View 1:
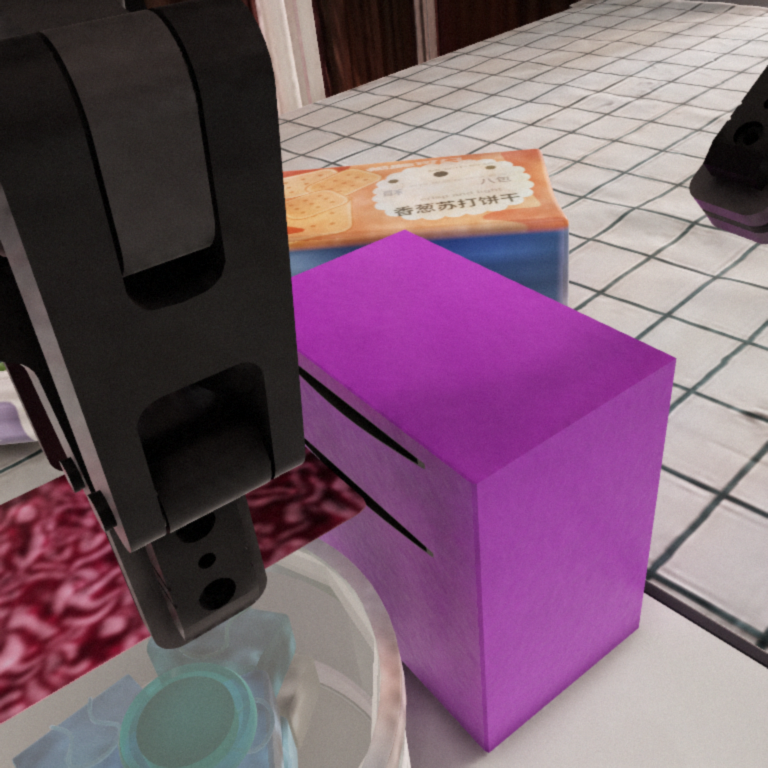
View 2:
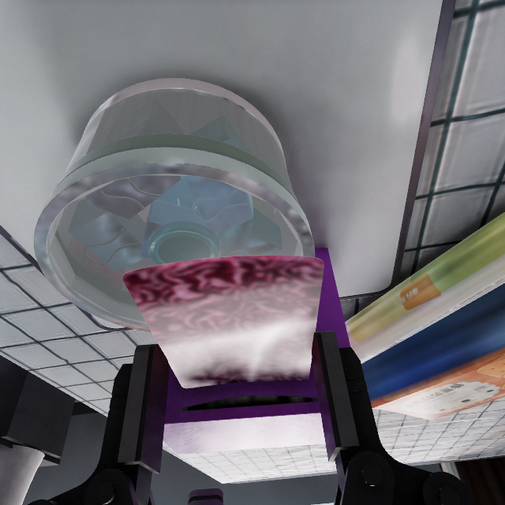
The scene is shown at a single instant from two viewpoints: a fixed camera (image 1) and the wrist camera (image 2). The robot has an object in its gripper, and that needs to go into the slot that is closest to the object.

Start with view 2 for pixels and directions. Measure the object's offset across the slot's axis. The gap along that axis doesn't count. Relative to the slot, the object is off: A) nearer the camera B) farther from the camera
B
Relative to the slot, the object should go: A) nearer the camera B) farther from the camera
A
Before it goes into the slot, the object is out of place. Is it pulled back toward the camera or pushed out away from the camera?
Pushed out
